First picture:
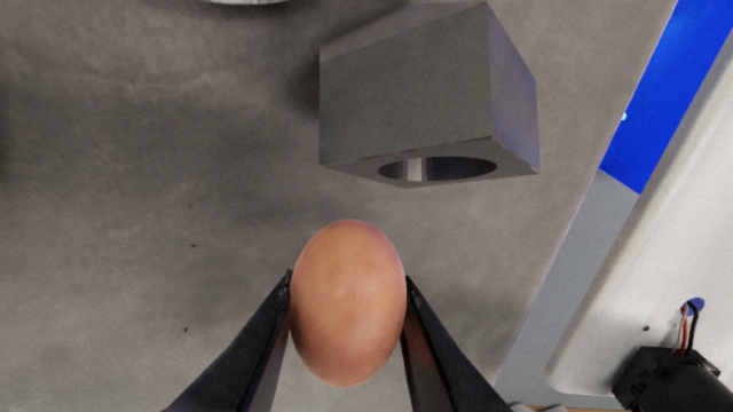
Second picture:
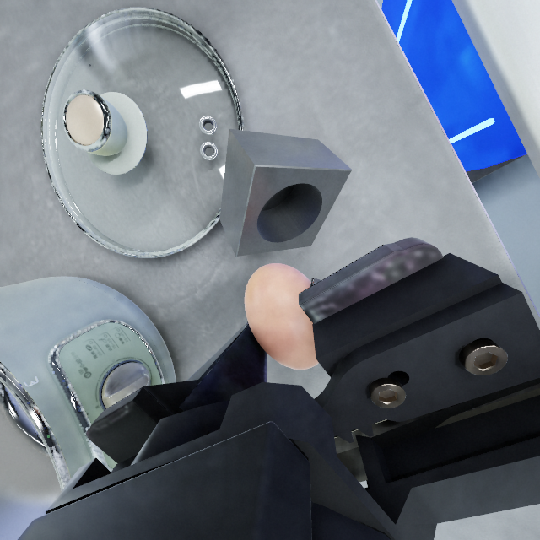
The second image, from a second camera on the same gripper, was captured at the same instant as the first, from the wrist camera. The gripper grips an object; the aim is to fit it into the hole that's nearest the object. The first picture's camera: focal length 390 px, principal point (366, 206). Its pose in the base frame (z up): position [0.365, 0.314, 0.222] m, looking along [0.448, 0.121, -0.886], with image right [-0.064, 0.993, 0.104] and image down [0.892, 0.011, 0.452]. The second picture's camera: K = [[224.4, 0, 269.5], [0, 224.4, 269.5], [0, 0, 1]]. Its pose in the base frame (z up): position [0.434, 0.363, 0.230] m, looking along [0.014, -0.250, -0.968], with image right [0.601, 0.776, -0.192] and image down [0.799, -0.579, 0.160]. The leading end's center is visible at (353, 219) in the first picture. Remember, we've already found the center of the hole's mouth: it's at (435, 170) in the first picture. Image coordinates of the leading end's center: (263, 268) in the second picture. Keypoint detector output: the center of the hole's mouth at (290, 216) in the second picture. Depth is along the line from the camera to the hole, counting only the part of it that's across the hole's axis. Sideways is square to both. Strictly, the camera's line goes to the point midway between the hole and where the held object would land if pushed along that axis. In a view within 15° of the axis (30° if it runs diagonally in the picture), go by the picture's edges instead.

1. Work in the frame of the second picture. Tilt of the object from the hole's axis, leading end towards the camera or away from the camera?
Towards
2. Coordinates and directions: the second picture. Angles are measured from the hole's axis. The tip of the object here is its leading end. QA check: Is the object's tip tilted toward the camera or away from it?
The tip is tilted 11.1° toward the camera.
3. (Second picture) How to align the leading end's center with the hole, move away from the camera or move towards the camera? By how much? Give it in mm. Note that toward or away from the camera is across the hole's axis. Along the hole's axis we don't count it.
Towards, 5.6 mm
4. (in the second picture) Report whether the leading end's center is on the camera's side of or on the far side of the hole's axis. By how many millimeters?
Far side, 5.6 mm
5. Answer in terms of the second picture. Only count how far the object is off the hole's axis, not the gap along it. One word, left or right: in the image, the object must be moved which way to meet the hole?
right
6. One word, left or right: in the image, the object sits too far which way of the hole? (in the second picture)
left
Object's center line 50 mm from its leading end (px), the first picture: (343, 355)
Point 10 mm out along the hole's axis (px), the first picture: (436, 197)
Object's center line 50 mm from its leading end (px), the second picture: (303, 347)
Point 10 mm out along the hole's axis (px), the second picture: (298, 227)
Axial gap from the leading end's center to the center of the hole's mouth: 18.5 mm
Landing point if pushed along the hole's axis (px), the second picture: (252, 246)
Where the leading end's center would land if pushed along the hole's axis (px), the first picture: (354, 168)
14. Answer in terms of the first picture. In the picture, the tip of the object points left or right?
right
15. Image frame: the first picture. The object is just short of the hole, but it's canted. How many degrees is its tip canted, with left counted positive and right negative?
-5.4°
